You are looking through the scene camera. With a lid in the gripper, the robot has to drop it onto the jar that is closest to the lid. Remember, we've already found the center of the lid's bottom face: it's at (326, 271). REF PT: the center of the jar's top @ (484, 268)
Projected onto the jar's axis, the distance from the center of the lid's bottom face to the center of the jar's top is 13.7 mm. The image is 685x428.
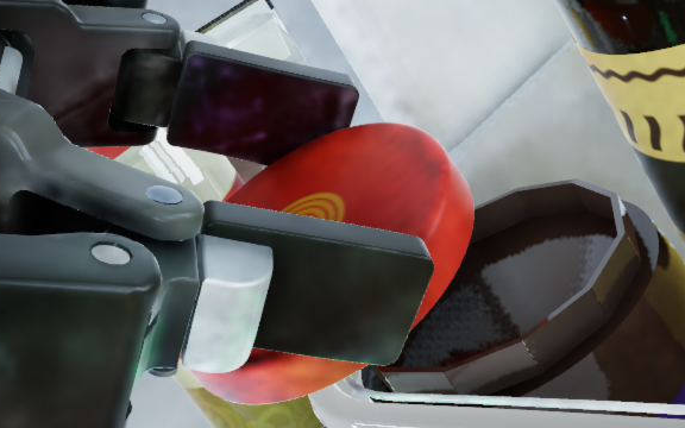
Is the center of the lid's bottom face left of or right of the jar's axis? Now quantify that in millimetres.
Left, 26.0 mm
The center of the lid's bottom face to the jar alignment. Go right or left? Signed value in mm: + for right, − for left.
26.0
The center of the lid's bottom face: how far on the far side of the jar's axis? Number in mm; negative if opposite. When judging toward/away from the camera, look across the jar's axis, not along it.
7.4
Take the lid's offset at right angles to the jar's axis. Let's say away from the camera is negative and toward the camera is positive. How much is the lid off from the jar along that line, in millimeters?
-7.4 mm
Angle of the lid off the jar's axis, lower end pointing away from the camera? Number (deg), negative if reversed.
9.7
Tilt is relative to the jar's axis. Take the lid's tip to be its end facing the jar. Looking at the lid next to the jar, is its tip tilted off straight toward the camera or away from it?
Its tip is tilted off away from the camera.
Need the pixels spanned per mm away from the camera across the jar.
2.4
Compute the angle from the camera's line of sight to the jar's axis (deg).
63.0 degrees
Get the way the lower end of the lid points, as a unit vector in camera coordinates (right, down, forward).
[0.51, 0.71, 0.49]
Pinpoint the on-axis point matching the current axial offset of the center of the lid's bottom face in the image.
(451, 212)
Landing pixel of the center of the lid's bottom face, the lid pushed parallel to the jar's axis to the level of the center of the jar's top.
(361, 324)
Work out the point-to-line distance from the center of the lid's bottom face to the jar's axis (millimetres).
27.0 mm
